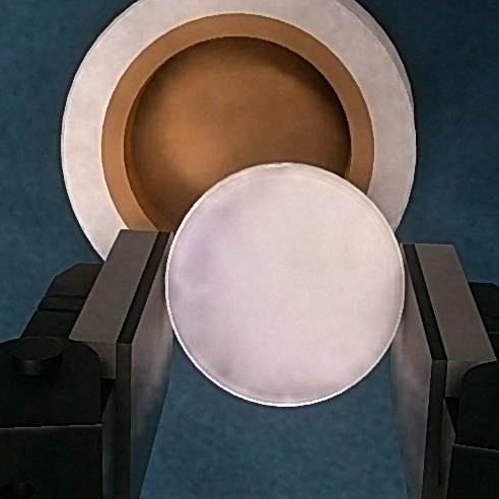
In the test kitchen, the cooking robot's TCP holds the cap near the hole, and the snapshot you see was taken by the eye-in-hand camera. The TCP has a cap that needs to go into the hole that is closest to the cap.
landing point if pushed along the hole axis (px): (286, 254)
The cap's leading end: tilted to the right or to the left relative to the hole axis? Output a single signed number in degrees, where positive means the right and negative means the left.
-2
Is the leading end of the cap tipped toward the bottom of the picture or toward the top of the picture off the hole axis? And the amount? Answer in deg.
down, 13°
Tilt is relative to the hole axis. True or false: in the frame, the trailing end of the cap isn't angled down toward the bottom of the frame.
True
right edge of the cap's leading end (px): (401, 280)
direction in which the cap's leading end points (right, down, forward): [0.02, 0.12, 0.99]
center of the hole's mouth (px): (236, 150)
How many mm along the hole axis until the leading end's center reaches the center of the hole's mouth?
Hard to tell from nearly end-on: roughly 7 to 25 mm. A side view would settle it.
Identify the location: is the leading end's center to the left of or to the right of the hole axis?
right
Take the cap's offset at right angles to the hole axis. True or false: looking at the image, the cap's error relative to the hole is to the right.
True
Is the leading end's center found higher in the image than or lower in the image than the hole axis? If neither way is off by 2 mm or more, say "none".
lower
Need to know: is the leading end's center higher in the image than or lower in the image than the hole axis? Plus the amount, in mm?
lower, 15.4 mm
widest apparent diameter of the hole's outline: 229 px
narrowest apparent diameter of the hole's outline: 224 px
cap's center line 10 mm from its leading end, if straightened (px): (282, 300)
